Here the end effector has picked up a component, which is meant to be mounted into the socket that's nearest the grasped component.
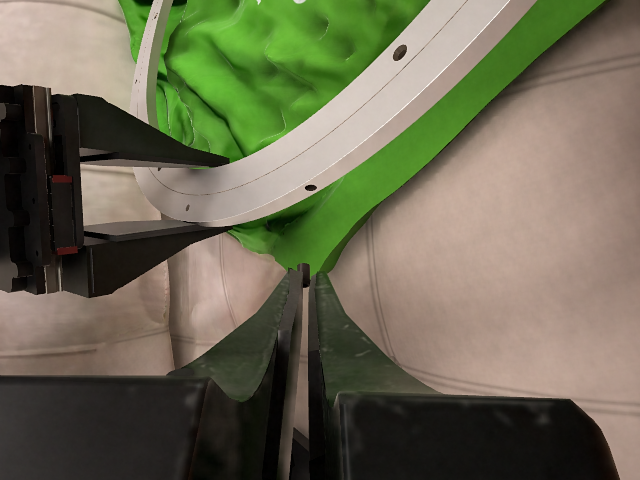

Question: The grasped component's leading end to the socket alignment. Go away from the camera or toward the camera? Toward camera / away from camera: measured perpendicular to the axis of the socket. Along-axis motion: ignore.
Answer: away
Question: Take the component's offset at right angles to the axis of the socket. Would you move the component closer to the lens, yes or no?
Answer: No
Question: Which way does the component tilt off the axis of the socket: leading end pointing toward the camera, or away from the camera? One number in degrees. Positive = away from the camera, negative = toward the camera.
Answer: 4
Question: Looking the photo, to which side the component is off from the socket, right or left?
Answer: Left
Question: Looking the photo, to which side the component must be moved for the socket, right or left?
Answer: Right
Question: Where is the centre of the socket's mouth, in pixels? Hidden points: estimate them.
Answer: (310, 187)
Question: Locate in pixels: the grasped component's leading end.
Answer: (303, 265)
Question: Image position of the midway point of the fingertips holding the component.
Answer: (305, 268)
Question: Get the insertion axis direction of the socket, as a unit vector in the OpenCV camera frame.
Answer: [-0.03, -0.90, 0.43]
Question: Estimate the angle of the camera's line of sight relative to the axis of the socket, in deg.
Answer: 58 deg
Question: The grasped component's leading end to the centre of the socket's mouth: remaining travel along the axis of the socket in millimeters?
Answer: 32.8 mm
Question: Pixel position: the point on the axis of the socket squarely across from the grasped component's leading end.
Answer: (313, 270)
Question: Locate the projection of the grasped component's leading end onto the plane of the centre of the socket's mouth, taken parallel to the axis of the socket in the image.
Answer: (301, 181)
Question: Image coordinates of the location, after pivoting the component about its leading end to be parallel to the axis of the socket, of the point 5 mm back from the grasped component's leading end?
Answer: (303, 280)
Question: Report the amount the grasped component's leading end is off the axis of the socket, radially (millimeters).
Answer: 5.6 mm
